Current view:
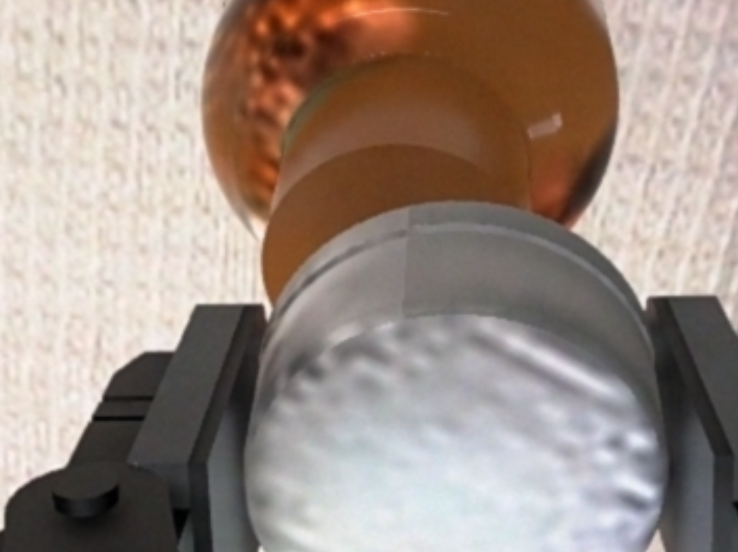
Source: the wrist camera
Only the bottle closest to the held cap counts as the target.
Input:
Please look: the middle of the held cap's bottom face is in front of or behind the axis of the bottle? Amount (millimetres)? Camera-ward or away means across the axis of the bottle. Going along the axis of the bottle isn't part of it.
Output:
In front, 5.9 mm
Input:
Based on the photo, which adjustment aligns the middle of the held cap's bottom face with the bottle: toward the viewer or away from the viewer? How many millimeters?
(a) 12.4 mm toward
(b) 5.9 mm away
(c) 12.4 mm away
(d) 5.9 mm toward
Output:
b
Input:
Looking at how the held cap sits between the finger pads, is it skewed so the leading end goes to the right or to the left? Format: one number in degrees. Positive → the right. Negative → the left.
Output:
0
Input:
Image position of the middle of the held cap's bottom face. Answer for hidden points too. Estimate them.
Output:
(456, 372)
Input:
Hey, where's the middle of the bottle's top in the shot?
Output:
(397, 266)
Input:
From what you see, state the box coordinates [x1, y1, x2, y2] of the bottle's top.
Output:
[259, 143, 535, 379]
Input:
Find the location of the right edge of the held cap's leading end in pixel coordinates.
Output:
(654, 371)
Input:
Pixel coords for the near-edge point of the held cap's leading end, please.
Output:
(456, 199)
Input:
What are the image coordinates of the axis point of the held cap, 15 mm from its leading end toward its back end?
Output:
(459, 465)
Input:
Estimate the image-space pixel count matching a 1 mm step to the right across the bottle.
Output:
8.1
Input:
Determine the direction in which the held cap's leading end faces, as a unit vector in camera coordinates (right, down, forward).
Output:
[0.01, -0.41, 0.91]
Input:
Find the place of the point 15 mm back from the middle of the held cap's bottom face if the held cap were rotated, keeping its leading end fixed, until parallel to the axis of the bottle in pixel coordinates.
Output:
(460, 466)
